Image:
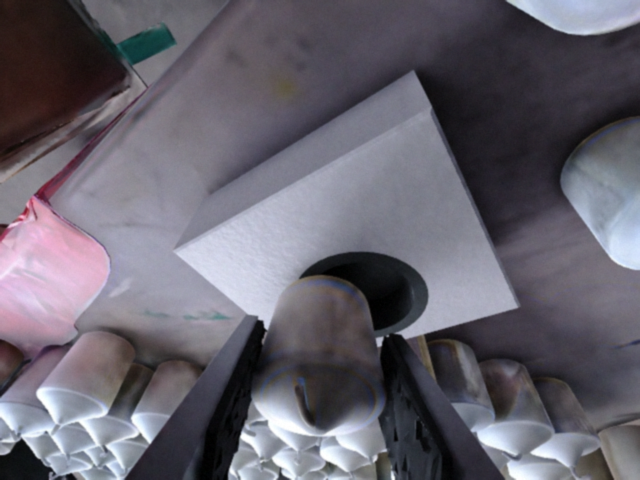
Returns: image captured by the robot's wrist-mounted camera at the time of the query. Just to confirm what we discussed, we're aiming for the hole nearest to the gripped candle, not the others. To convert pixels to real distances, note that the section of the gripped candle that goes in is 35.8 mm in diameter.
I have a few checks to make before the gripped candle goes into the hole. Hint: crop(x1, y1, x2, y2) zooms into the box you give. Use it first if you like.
crop(220, 210, 490, 480)
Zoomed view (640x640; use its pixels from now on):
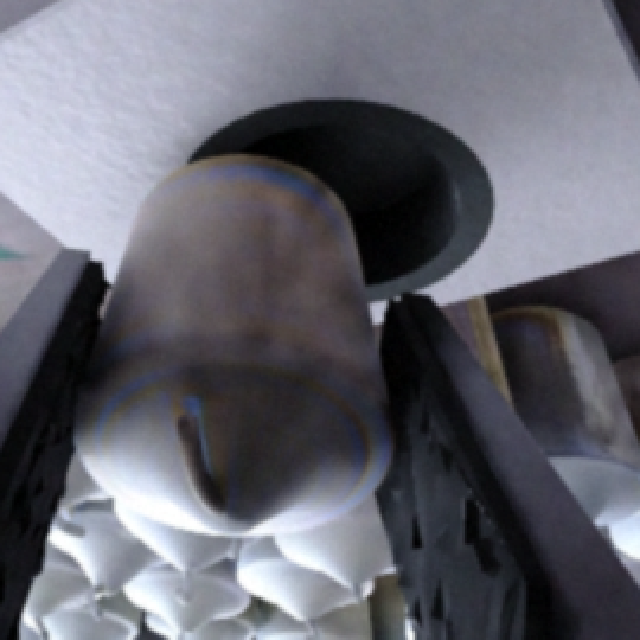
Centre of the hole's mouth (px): (331, 214)
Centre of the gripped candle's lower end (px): (243, 233)
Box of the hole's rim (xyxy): [206, 124, 460, 288]
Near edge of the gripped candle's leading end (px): (242, 149)
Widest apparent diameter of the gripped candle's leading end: 211 px
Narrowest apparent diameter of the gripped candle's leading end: 156 px
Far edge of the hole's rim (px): (325, 288)
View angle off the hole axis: 50°
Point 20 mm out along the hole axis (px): (333, 326)
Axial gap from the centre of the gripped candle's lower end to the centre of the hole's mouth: 4 mm
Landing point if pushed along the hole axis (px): (245, 215)
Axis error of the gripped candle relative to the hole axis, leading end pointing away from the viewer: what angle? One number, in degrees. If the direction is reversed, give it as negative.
9
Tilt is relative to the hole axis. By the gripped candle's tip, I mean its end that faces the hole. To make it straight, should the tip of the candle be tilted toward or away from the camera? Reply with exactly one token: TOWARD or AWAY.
TOWARD
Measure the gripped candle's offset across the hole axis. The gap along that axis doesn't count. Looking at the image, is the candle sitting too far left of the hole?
Yes
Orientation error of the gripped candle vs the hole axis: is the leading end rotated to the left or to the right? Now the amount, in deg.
Left, 2°
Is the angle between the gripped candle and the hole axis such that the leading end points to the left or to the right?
Left
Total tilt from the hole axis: 9°
